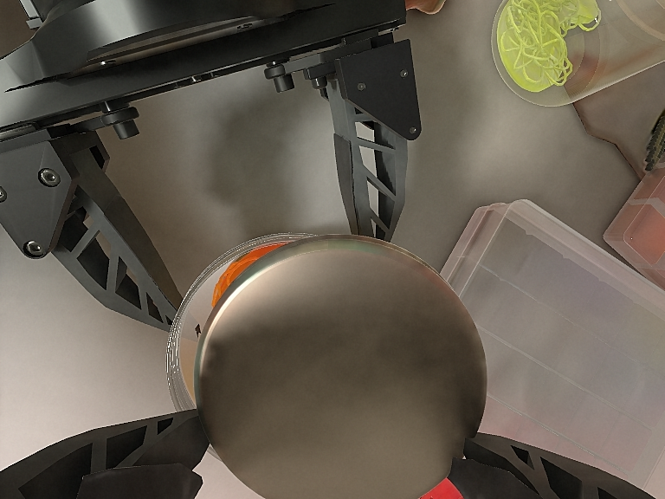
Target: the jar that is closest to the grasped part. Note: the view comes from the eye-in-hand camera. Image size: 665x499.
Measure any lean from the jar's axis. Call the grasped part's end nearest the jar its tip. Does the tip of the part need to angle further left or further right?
Further left
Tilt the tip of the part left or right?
Left
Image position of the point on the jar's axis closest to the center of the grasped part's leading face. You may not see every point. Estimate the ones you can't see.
[295, 375]
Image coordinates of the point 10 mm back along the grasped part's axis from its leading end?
[339, 389]
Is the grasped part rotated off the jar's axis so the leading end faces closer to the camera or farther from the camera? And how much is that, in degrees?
Closer, 2°
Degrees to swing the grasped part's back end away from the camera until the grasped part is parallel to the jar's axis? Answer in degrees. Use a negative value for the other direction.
-2
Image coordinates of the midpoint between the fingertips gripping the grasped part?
[334, 445]
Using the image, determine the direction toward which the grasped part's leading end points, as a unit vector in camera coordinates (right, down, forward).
[0.02, -0.13, 0.99]
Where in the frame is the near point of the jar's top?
[263, 240]
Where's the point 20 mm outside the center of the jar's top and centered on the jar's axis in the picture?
[296, 385]
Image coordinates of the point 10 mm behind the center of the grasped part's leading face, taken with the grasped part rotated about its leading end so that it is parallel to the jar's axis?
[344, 386]
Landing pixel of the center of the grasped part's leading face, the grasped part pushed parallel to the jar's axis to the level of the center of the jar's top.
[333, 357]
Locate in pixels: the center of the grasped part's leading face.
[339, 372]
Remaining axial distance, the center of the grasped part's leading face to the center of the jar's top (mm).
12.6 mm
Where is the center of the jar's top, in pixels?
[294, 360]
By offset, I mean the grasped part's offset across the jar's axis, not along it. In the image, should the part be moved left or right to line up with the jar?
Left
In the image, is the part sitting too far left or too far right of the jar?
Right
